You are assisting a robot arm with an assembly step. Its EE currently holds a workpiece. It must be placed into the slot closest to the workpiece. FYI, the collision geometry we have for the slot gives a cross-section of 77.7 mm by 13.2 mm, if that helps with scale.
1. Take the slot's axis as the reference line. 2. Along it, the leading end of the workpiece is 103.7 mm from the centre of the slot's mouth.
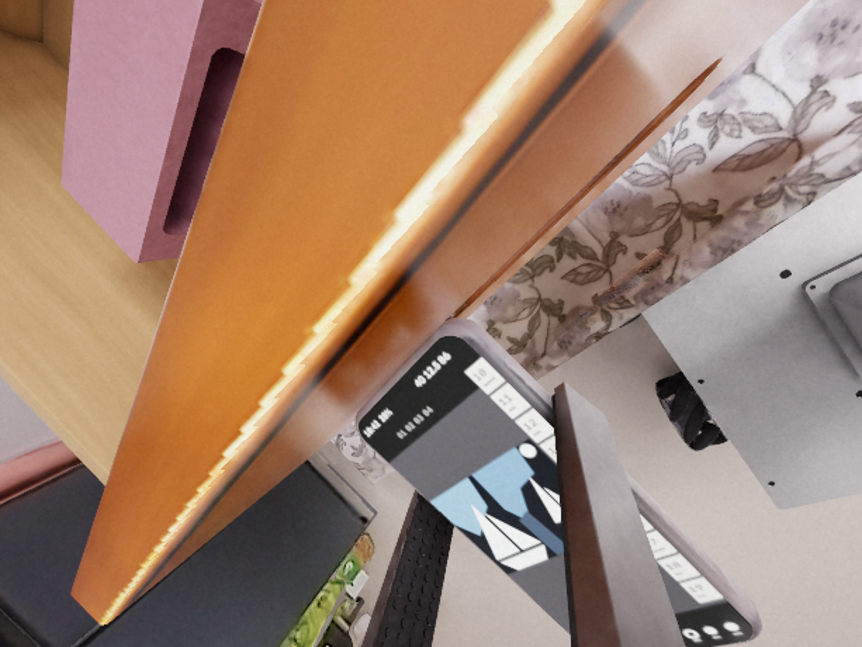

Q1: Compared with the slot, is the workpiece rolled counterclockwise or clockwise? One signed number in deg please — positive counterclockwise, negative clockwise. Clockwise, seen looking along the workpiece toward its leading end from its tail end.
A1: -0.6
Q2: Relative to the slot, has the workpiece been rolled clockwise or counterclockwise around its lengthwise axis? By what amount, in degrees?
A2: Clockwise, 0.6°
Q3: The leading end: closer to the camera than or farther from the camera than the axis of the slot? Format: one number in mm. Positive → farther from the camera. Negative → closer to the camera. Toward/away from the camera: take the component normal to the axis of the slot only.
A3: +2.4
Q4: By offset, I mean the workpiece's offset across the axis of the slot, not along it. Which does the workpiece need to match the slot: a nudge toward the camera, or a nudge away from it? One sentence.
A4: It needs a nudge toward the camera.
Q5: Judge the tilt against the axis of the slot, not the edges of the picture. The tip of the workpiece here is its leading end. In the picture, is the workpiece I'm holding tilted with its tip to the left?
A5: Yes
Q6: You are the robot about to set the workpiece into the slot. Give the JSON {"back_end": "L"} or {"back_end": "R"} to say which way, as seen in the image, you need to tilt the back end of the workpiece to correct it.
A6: {"back_end": "L"}
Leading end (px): (396, 371)
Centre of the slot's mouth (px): (203, 157)
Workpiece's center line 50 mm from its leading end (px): (487, 459)
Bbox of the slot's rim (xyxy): [160, 42, 257, 235]
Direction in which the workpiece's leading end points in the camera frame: [-0.71, -0.70, -0.07]
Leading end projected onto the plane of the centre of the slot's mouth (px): (206, 162)
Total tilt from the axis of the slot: 3.7°
